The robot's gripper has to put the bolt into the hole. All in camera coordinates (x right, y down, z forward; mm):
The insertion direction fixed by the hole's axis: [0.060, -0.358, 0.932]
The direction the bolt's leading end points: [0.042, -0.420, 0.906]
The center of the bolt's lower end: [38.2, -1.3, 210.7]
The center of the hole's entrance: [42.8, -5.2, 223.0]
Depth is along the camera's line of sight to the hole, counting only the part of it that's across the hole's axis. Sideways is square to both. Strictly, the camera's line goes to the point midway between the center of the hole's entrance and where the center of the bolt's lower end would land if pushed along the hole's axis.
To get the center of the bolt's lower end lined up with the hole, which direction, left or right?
right
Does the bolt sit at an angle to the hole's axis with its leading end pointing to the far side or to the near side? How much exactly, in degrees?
4° to the near side
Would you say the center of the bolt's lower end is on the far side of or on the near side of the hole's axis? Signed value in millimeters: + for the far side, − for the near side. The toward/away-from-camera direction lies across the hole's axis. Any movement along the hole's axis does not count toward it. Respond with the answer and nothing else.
-2.1
